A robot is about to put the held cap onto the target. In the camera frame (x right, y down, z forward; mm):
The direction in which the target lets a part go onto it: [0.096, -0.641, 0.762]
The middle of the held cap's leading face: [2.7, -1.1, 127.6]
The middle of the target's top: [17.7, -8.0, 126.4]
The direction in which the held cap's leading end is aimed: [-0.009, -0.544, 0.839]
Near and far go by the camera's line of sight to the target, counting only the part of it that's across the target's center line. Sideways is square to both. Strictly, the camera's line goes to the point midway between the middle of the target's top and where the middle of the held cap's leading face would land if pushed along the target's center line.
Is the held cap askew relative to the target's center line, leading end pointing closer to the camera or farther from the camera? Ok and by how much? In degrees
farther, 7 degrees

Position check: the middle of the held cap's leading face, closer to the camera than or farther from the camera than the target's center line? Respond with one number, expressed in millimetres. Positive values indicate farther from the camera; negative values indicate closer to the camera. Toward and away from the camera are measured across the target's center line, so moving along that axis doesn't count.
6

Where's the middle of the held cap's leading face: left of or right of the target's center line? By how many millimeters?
left, 15 mm

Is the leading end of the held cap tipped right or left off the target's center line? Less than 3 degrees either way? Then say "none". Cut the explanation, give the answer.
left
